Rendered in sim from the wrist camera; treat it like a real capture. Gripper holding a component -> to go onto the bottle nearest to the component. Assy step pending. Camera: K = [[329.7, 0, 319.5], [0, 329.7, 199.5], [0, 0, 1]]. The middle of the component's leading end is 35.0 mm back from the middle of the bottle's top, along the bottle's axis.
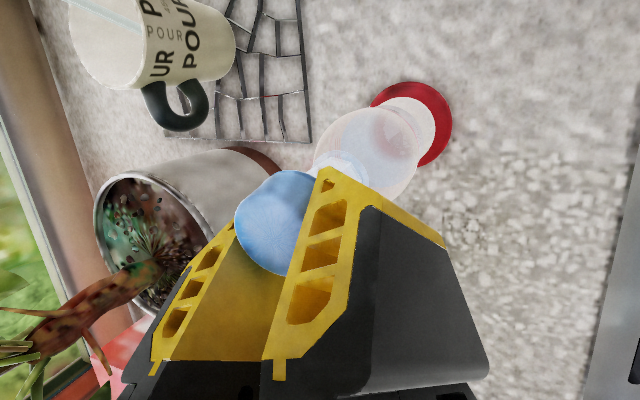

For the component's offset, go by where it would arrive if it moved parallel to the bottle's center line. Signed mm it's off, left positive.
-4.9 mm
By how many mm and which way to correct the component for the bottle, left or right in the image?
4.9 mm left
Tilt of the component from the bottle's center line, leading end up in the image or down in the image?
Up
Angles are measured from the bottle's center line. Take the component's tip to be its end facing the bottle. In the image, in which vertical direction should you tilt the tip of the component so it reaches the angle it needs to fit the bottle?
Down
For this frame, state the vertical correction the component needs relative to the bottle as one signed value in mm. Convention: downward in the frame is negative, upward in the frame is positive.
-5.2 mm
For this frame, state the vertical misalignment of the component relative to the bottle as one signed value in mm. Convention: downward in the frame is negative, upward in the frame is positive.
+5.2 mm
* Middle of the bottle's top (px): (324, 192)
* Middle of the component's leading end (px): (300, 210)
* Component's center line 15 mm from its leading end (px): (279, 233)
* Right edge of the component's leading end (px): (342, 217)
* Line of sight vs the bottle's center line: 29 degrees
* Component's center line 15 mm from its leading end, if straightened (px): (279, 226)
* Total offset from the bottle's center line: 7.2 mm
